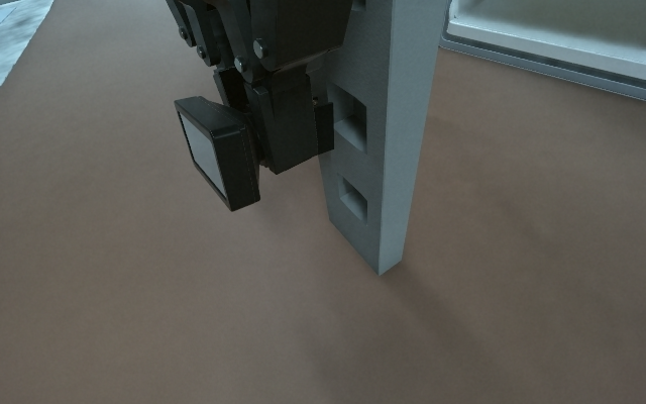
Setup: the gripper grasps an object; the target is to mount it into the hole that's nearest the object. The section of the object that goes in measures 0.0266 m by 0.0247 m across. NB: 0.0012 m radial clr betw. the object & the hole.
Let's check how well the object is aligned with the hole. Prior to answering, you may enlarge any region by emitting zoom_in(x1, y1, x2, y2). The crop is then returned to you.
zoom_in(120, 0, 420, 300)
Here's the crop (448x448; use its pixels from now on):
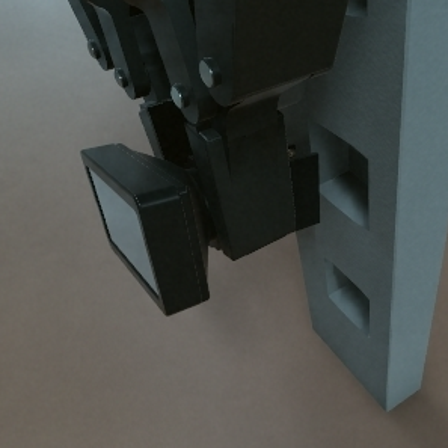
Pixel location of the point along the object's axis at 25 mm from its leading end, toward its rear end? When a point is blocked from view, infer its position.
(229, 197)
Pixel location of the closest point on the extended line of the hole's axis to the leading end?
(323, 183)
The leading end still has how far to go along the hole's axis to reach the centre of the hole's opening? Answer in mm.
5.7 mm
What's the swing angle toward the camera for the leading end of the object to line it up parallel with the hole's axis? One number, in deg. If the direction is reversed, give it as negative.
10
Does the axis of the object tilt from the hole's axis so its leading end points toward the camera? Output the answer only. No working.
no
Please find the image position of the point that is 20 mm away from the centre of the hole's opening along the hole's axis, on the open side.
(283, 204)
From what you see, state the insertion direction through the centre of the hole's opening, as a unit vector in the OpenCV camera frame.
[0.83, -0.49, 0.27]
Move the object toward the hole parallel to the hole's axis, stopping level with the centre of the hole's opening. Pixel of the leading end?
(309, 171)
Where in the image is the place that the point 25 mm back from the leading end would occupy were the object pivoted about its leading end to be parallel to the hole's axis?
(230, 211)
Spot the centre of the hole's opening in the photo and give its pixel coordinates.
(338, 175)
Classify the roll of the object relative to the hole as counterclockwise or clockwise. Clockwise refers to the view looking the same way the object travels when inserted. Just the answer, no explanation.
counterclockwise
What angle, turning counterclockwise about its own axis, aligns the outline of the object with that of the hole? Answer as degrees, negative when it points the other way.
-11
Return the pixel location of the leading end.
(295, 178)
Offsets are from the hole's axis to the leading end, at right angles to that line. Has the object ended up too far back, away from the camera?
Yes
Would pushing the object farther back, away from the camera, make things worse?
Yes
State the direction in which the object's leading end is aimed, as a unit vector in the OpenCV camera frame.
[0.81, -0.36, 0.46]
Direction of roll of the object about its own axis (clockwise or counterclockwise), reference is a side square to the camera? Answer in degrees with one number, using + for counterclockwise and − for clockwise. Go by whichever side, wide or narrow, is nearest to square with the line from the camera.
-23
